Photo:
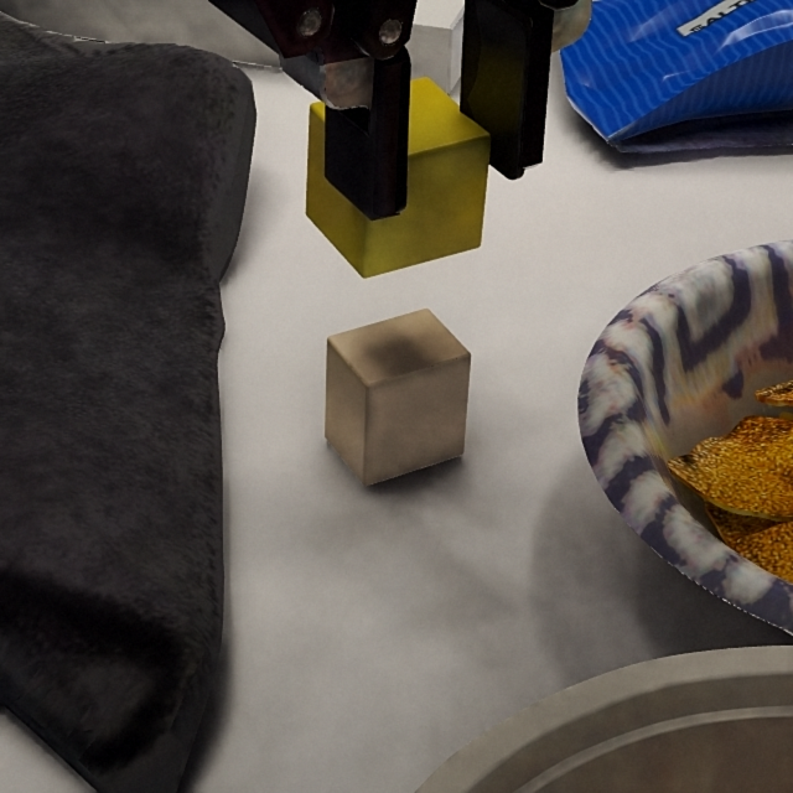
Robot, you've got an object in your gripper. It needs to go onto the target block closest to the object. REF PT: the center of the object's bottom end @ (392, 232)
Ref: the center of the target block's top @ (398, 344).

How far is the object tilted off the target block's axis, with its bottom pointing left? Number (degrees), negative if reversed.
1
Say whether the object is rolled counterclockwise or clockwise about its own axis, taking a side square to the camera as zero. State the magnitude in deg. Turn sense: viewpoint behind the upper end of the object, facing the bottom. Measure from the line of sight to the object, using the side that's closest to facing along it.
counterclockwise, 29°
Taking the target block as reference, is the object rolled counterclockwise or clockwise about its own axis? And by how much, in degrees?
0°
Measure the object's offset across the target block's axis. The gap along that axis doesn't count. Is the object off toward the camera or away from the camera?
away from the camera
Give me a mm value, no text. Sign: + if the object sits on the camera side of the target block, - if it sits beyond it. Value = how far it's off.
-3.5
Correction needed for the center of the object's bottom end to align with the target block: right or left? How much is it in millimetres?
right, 1.7 mm
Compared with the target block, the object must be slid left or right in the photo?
Right
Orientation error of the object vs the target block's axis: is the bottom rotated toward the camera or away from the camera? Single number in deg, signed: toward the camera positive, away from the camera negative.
-1
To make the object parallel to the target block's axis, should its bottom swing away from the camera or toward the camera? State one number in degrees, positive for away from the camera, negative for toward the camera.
-1
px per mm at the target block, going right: 4.4
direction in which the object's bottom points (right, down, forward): [-0.03, 0.80, 0.60]
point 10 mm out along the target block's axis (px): (399, 307)
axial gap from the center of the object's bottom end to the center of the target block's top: 27.8 mm
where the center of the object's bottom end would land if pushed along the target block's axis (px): (391, 335)
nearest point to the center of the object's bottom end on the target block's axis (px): (400, 240)
